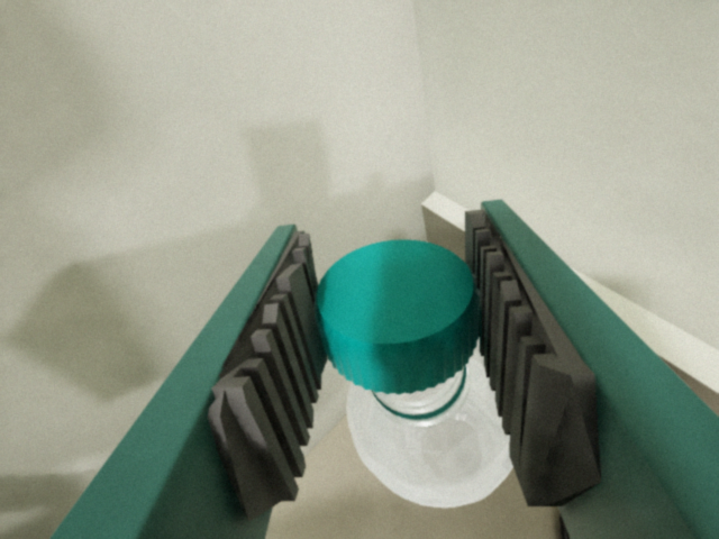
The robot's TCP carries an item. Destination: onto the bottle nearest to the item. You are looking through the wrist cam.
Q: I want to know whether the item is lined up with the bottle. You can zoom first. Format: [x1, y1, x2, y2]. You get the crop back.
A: [270, 240, 520, 490]
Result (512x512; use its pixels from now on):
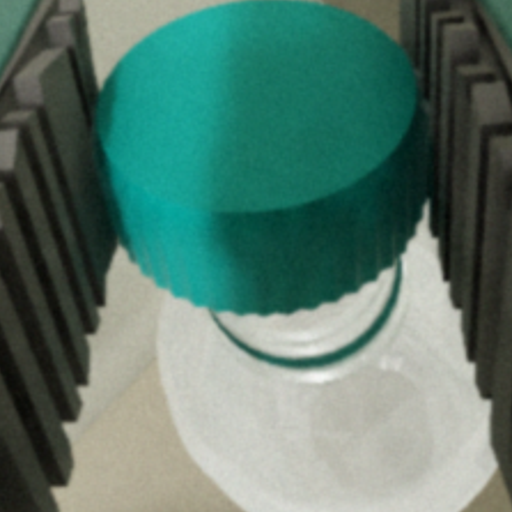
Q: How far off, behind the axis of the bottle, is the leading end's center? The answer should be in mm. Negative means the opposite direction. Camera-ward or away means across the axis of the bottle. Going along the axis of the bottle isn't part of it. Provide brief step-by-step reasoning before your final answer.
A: Leading end at (263, 177), bottle at (286, 236)
Gap along the axis ≈ 27.9 mm
Pushed straight on, it lands at (297, 255)
Its miss has a component of 22.0 px toward the viewer
Scale that way ≈ 7.38 px/mm
Offset = 22.0 / 7.38 = 3.0 mm
=> -3.0
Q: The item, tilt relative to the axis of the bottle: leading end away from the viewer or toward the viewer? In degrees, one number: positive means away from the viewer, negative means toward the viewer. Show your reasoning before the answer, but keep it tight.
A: Leading end at (263, 177)
10 mm back along its center line: (253, 104)
If it were straight, that would be at (245, 136)
The difference has a component of 29.7 px away from the viewer
At about 9.66 px/mm, that's 29.7 / 9.66 = 3.1 mm
Its top leans asin(3.1 / 10) = 18° that way, so its leading end points toward the viewer
=> -18
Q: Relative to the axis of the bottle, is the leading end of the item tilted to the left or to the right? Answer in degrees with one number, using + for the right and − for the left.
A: -11
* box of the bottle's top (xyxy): [187, 141, 393, 345]
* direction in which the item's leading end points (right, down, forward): [0.16, 0.78, 0.61]
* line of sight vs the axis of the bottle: 19°
